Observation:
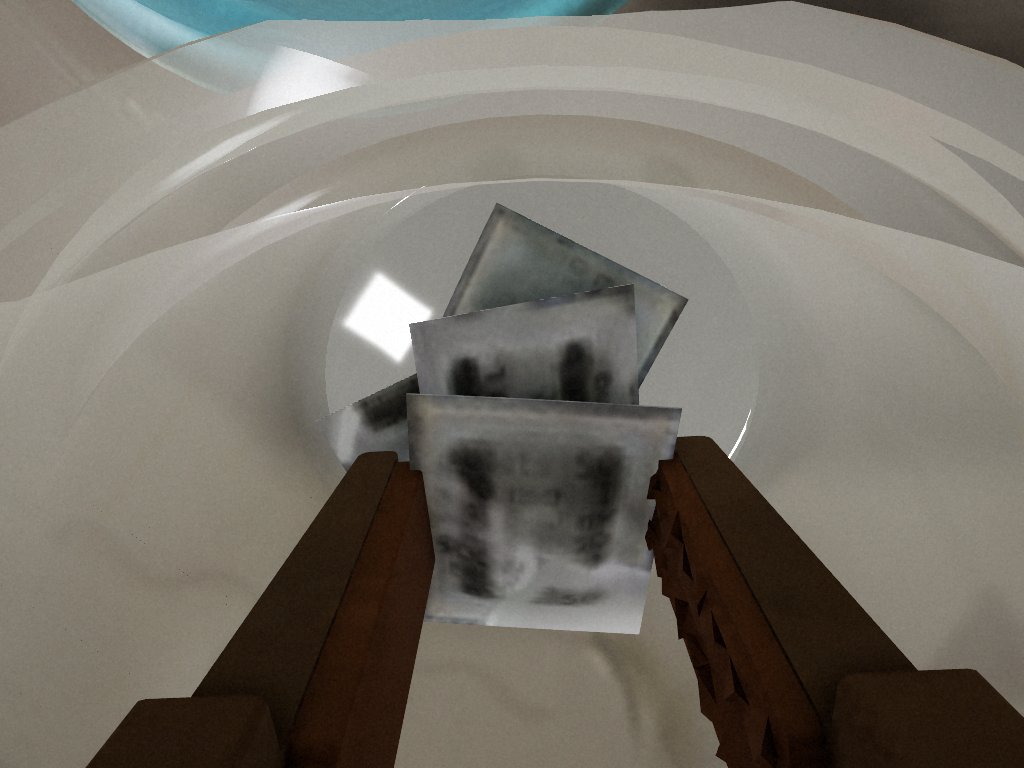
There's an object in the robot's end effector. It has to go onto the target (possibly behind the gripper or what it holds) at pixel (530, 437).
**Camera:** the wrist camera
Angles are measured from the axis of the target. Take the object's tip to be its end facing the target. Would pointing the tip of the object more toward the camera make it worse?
Yes
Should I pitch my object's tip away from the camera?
Yes.
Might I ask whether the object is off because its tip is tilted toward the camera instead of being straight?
Yes
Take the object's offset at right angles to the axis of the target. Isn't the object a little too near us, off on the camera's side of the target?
No
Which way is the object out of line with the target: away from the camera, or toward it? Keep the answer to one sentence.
It is out of line away from the camera.
